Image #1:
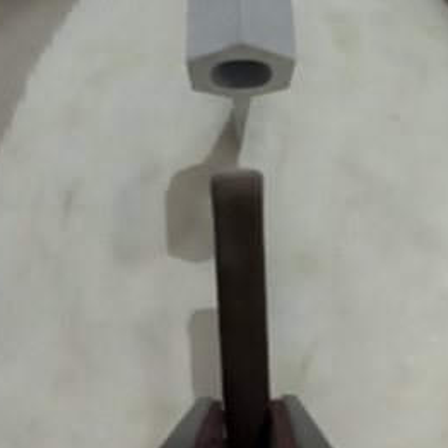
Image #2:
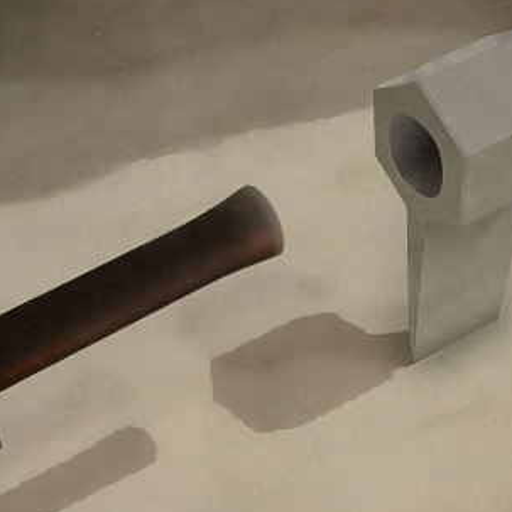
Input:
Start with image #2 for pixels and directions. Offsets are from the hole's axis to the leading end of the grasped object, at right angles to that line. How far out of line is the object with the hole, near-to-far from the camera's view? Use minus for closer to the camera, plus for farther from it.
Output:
+1.1 mm

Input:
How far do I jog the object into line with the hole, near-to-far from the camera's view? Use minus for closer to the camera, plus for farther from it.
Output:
-1.1 mm

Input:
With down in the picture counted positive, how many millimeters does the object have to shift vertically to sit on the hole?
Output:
1.2 mm

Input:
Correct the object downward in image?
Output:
Yes

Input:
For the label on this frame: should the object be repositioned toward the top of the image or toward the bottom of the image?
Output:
Bottom
